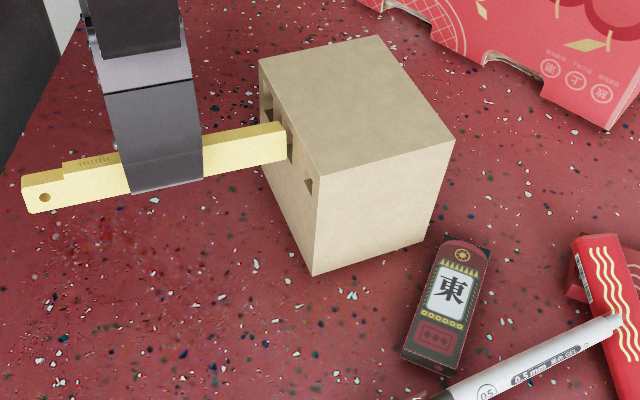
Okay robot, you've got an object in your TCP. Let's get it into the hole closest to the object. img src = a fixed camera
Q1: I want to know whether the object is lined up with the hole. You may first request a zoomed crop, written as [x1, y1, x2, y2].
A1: [170, 60, 340, 230]
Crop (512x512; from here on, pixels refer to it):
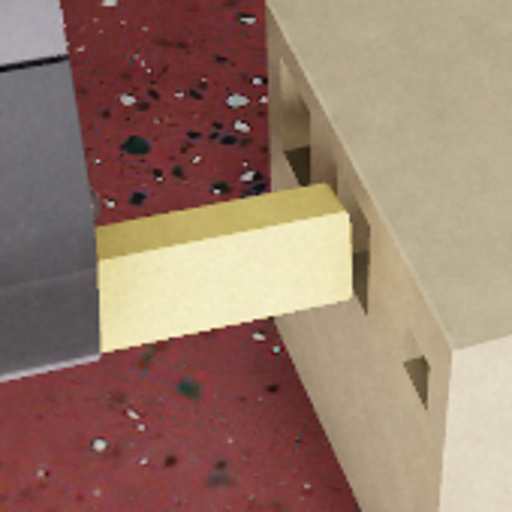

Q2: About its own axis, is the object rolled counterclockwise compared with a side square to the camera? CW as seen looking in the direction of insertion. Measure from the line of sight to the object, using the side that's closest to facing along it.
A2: No

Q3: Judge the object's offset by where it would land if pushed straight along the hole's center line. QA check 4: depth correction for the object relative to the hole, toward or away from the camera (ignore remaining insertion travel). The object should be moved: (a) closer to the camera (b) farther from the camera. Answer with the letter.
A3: b

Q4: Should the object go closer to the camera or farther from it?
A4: Farther

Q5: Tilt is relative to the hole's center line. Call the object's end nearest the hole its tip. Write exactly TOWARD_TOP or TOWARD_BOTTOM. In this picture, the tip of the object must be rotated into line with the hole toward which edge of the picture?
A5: TOWARD_TOP

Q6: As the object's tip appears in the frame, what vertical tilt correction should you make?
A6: Tip tilted up

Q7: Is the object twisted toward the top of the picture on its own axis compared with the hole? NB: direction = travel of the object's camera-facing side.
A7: Yes

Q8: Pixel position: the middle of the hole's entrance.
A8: (352, 242)

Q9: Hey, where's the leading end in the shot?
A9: (340, 240)

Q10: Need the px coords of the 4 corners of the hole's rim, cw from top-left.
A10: (337, 163), (370, 226), (367, 319), (336, 257)

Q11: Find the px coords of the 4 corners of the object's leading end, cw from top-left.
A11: (329, 181), (349, 211), (352, 298), (333, 268)

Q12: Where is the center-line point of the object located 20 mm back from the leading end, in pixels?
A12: (203, 268)

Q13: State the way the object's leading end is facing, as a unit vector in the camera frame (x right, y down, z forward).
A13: [0.93, -0.22, 0.30]

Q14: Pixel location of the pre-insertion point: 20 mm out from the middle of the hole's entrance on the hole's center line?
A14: (219, 276)

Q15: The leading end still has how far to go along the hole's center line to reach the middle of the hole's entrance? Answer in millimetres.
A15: 3 mm

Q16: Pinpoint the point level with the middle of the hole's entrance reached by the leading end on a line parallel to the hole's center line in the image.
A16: (359, 235)
